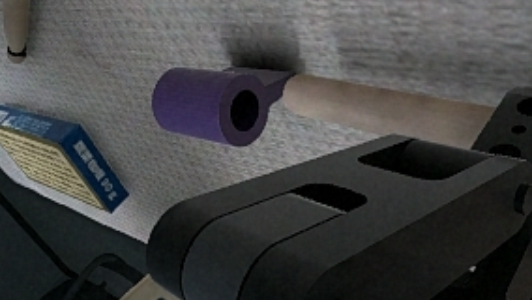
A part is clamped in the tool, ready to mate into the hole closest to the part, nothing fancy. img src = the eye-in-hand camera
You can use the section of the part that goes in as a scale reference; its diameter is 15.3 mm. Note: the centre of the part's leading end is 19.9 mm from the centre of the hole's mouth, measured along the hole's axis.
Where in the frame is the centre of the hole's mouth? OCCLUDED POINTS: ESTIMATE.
(245,110)

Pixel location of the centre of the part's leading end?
(292,92)

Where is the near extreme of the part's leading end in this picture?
(280,90)

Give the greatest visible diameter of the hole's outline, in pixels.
42 px

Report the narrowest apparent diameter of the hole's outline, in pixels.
28 px

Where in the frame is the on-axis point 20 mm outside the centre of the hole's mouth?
(284,116)

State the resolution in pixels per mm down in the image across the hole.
2.6

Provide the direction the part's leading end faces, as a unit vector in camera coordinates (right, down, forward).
[-0.69, -0.15, 0.71]

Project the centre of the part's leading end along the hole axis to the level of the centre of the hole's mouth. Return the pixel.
(252,87)

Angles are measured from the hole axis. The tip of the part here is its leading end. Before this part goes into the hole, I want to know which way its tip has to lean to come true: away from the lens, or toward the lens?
Toward the lens

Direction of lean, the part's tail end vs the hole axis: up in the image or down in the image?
down

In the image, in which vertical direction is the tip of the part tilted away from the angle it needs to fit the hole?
Up

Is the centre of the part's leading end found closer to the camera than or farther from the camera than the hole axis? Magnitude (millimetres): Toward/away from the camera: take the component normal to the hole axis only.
farther, 3 mm

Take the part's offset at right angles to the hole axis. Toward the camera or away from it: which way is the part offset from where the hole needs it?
Away

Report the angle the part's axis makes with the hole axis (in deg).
5 degrees
